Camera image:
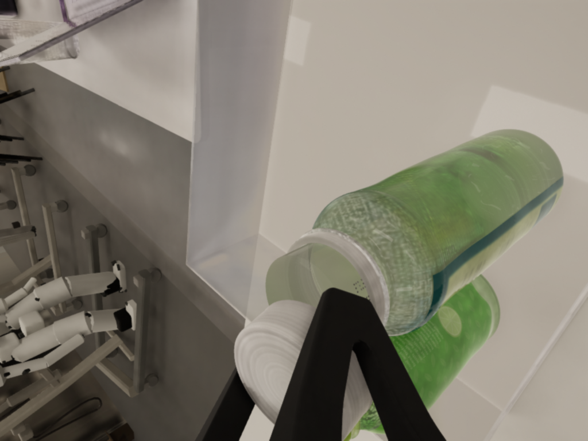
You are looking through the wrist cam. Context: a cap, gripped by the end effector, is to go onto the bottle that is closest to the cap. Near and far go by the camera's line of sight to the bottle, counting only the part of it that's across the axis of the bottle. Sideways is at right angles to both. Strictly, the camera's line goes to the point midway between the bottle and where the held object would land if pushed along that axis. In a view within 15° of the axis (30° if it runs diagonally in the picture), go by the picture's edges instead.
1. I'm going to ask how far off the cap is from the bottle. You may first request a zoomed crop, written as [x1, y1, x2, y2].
[190, 111, 520, 441]
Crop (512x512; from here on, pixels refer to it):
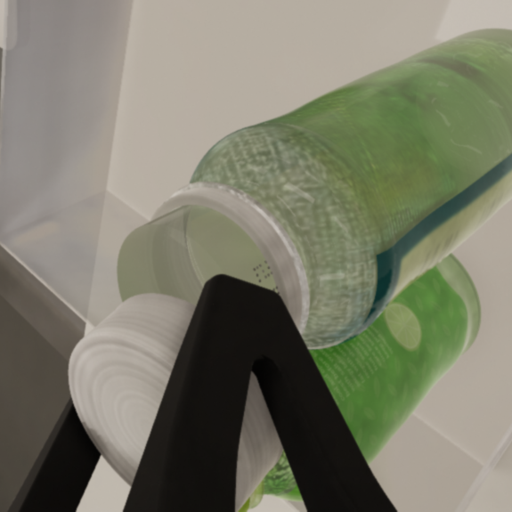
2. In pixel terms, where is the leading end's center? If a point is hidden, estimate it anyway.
(189, 386)
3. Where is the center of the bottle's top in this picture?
(175, 304)
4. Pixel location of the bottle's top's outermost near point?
(221, 268)
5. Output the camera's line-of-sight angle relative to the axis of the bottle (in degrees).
53
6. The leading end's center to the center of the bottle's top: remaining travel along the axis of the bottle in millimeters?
8.1 mm
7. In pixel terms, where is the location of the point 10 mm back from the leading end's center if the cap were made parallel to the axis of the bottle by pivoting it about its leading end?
(152, 415)
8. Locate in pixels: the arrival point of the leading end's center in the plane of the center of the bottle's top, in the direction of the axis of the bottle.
(217, 365)
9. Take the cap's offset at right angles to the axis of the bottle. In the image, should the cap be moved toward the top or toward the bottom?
Top
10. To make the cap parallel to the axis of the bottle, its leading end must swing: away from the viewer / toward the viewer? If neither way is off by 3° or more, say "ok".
ok
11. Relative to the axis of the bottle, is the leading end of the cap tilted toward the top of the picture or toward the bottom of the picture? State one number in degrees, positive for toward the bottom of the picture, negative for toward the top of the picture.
-7
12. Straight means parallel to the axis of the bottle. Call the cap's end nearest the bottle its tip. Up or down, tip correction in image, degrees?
Down 7°
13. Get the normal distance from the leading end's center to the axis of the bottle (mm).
14.3
